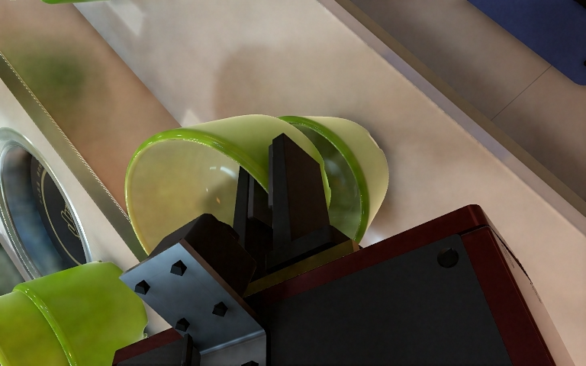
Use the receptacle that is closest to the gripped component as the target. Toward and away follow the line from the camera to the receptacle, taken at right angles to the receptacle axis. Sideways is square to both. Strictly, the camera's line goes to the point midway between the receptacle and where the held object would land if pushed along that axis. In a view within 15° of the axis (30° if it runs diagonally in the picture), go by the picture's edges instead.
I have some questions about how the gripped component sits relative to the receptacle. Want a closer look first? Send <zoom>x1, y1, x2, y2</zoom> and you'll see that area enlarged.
<zoom>180, 0, 510, 330</zoom>
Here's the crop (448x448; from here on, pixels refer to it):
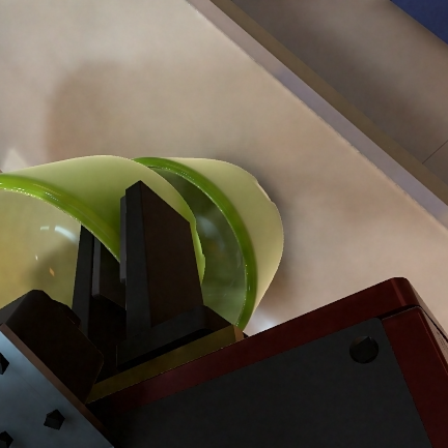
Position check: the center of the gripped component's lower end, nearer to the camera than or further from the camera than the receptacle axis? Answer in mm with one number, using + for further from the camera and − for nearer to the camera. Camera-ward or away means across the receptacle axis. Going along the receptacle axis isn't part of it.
1.2
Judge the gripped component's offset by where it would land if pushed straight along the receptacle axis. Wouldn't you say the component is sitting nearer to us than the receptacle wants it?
No
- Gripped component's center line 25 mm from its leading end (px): (92, 267)
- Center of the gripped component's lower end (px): (119, 244)
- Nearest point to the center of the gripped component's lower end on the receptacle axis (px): (136, 275)
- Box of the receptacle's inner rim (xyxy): [76, 168, 244, 357]
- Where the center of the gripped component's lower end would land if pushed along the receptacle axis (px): (134, 237)
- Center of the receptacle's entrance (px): (151, 267)
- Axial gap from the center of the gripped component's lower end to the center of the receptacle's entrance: 13.1 mm
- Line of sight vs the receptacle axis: 40 degrees
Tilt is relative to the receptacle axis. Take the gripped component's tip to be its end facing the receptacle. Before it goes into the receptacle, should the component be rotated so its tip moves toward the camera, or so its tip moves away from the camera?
It should be rotated so its tip moves toward the camera.
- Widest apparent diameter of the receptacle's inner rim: 201 px
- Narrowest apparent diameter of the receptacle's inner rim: 155 px
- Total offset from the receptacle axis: 17.6 mm
